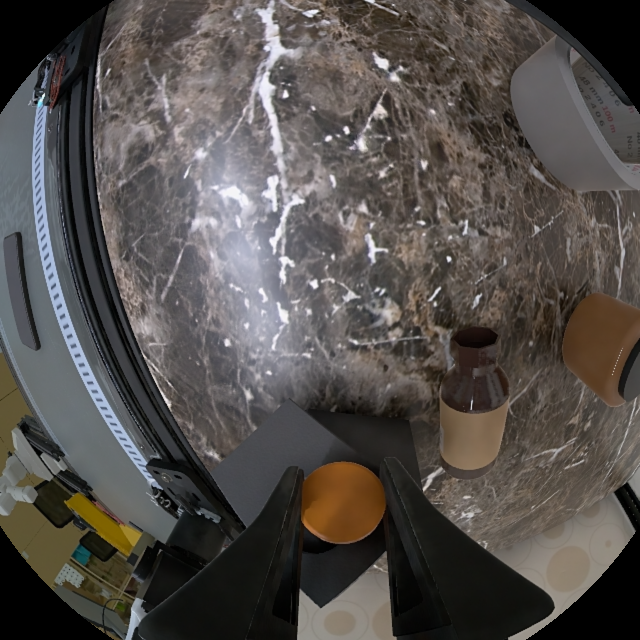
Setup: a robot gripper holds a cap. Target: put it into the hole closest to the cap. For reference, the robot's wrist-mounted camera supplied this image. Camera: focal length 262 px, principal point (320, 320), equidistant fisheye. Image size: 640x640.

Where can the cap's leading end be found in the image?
(342, 506)

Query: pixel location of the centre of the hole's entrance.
(310, 514)

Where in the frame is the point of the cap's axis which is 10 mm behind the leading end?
(341, 501)

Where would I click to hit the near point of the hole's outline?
(350, 528)

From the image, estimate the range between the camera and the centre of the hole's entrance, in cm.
12.3 cm

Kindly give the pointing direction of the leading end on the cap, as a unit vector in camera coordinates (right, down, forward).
[0.11, 0.79, 0.61]

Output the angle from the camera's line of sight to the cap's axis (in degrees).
12

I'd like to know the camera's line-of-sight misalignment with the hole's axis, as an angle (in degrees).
21

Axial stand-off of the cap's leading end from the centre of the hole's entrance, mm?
3.6 mm

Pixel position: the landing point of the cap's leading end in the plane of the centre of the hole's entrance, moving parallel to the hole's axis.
(344, 507)

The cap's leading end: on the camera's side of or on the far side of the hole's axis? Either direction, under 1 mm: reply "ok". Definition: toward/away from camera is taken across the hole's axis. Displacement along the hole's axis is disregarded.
camera's side

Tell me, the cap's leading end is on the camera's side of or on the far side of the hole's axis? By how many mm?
13.1 mm to the camera's side

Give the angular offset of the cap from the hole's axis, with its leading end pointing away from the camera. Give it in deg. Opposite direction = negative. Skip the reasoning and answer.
9

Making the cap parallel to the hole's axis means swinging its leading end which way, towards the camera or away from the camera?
towards

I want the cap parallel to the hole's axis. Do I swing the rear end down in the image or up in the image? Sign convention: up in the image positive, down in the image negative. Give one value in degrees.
-8
